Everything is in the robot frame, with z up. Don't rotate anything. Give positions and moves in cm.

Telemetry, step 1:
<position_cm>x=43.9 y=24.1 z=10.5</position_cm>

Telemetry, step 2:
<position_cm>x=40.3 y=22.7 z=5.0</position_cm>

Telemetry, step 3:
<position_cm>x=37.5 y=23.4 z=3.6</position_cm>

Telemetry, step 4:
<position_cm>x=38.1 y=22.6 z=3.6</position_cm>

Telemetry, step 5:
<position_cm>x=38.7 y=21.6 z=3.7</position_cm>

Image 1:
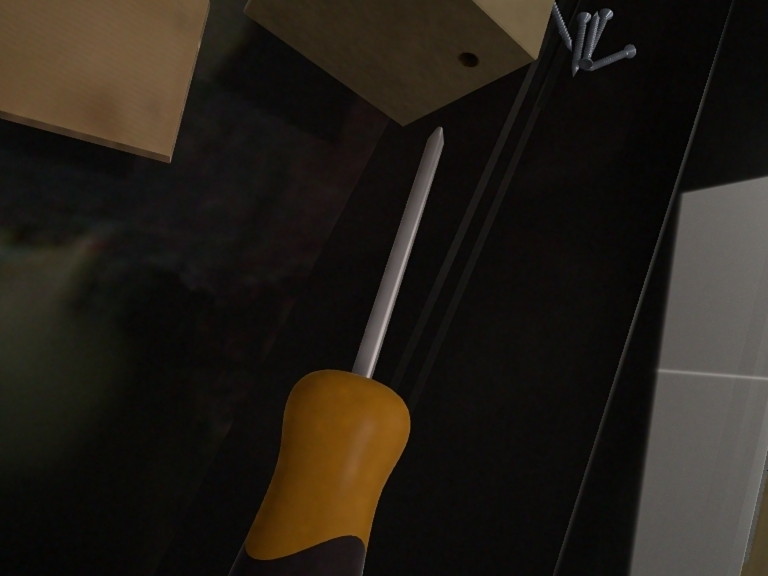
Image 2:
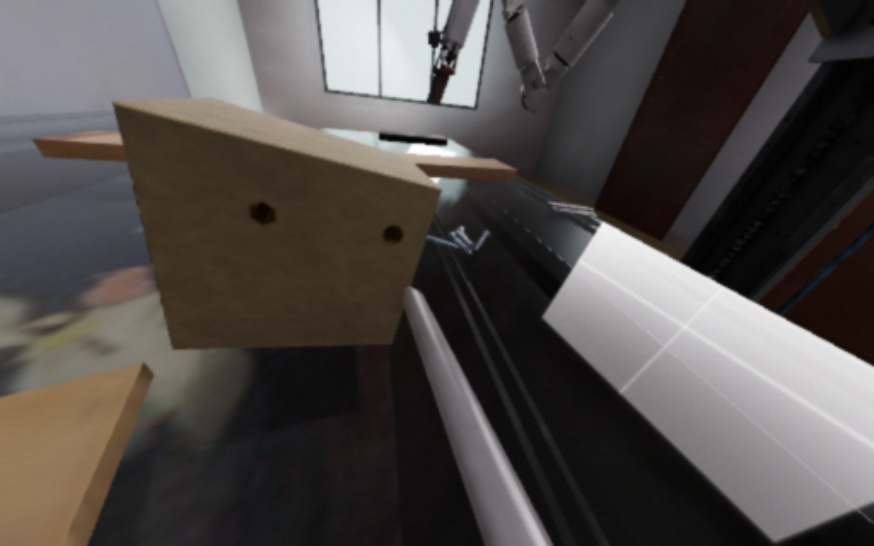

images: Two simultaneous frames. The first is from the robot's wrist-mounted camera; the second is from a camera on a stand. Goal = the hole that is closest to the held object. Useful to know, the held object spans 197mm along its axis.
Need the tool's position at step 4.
x=38.1 y=22.6 z=3.6

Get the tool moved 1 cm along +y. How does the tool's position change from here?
x=0.0 y=1.0 z=0.0
